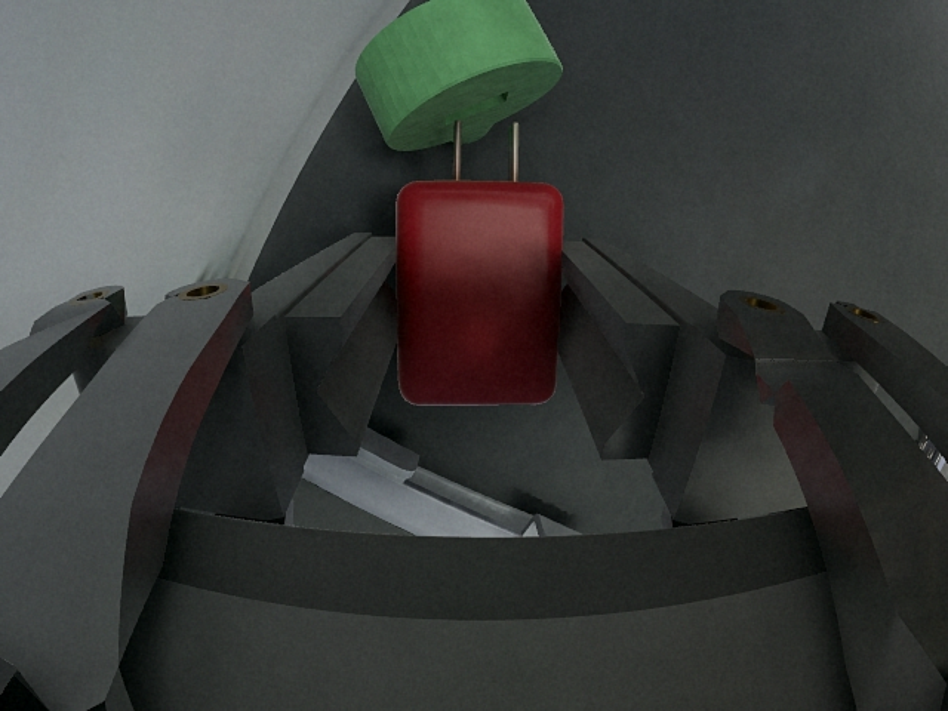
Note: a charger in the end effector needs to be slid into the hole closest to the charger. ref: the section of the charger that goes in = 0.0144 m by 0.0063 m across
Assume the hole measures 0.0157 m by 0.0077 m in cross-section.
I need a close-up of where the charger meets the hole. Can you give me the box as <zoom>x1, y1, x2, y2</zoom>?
<zoom>400, 30, 730, 360</zoom>
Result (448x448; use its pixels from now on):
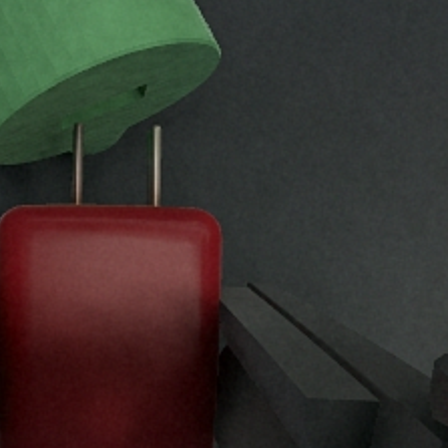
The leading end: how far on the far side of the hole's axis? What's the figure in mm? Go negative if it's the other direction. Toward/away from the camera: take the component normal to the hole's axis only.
-2.3
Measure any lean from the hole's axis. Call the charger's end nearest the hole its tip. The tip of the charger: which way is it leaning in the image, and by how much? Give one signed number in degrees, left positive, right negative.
-25°
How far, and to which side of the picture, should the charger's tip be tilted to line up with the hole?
25° to the left
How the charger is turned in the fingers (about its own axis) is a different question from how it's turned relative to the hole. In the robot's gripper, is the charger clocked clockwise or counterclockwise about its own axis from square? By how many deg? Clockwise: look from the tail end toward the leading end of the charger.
3 deg clockwise
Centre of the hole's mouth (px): (103, 107)
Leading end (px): (116, 127)
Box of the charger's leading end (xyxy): [73, 121, 161, 132]
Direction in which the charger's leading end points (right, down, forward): [0.01, -0.97, -0.26]
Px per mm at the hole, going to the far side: 1.6
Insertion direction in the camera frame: [-0.41, -0.89, -0.21]
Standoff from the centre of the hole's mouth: 4.8 mm
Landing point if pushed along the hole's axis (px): (104, 102)
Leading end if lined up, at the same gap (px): (115, 131)
